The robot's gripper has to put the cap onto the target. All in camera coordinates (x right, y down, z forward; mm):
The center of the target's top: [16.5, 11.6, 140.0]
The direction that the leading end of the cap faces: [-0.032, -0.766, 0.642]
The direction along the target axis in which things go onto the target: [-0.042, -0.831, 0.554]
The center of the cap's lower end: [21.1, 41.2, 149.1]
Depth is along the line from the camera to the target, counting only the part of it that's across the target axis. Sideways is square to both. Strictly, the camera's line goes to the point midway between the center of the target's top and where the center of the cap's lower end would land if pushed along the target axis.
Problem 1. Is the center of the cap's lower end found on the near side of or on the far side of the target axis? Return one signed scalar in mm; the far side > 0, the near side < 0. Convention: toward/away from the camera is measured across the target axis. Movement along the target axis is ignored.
24.3
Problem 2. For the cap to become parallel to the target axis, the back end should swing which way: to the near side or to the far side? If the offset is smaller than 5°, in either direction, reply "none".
Far side
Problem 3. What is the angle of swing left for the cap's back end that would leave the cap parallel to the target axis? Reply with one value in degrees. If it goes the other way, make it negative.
0
